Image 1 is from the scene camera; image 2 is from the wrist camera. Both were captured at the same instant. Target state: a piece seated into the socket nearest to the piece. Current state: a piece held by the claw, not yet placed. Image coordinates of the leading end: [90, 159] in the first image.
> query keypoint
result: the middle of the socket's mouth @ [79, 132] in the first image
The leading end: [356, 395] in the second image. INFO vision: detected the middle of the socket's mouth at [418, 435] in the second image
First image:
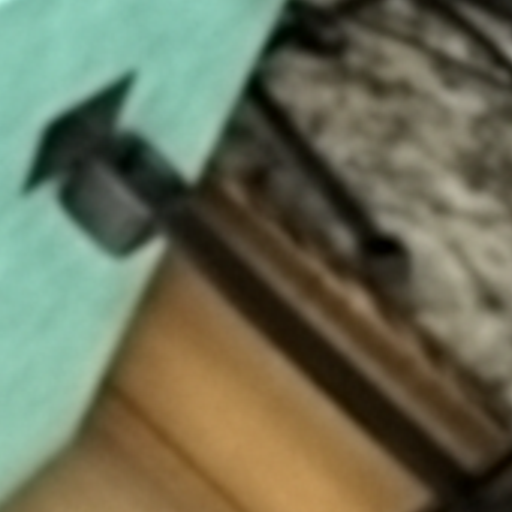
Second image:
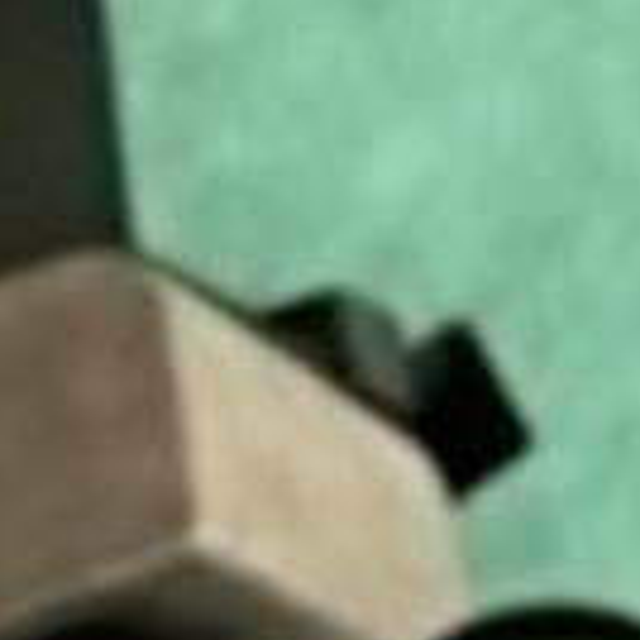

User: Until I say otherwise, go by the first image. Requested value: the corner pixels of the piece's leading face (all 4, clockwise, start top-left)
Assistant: [78, 145], [133, 123], [101, 172], [45, 197]
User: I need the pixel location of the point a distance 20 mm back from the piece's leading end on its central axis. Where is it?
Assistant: [293, 351]
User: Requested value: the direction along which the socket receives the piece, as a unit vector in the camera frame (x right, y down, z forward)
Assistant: [-0.76, -0.63, 0.15]
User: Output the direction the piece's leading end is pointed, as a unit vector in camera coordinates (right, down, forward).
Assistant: [-0.73, -0.67, 0.11]
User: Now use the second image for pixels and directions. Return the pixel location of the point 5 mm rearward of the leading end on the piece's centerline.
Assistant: [308, 369]
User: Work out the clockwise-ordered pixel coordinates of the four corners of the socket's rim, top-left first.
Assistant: [309, 426], [460, 318], [532, 446], [376, 555]
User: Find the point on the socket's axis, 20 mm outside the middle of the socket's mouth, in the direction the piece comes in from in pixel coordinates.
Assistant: [222, 352]
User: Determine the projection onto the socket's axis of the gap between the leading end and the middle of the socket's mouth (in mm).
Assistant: 1
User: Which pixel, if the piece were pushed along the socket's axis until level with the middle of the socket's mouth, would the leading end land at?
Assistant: [363, 398]
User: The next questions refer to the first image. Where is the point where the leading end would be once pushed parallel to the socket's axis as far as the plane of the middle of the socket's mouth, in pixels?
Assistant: [82, 153]
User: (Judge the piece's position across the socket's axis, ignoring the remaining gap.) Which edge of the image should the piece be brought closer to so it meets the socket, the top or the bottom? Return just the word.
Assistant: top
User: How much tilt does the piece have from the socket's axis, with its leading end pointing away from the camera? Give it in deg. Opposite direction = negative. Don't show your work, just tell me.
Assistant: -2
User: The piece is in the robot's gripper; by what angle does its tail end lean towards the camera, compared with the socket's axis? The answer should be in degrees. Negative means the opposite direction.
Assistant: -2
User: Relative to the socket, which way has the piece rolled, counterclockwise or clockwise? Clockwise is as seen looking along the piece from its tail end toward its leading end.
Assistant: Clockwise
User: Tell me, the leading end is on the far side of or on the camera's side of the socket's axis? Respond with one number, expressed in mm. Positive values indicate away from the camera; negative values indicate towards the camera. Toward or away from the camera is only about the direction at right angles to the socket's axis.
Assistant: 3
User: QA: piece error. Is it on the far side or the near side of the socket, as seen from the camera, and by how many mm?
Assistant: Far side, 3 mm
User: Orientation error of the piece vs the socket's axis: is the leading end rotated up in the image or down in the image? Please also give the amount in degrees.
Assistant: 3 degrees up
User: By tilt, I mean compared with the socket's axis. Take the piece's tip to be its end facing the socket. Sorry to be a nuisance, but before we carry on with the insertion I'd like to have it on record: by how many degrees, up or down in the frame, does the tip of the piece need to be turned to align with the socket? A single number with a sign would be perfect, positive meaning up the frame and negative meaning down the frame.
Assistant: -3°
